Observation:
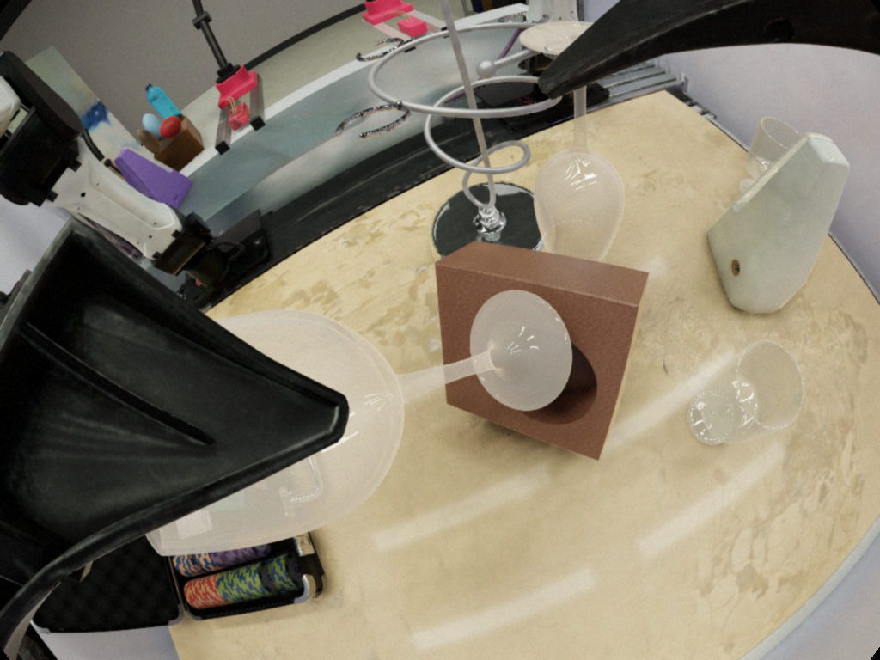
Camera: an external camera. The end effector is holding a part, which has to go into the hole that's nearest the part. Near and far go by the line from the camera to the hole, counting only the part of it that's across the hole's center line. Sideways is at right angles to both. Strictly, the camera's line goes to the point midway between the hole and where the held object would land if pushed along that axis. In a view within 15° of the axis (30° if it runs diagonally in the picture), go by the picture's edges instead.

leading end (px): (518, 351)
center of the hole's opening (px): (542, 380)
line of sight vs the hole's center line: 41.8 degrees
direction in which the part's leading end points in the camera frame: [0.72, -0.13, 0.68]
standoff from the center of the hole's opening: 16.3 mm
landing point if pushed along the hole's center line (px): (529, 338)

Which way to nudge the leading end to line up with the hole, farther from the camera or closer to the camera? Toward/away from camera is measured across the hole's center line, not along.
farther

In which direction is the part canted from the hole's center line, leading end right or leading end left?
right

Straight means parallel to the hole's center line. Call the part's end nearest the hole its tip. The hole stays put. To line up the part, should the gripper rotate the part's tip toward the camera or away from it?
Rotate the tip 10.5° toward the camera.

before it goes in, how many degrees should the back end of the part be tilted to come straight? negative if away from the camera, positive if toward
-10.5°

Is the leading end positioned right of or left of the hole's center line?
left
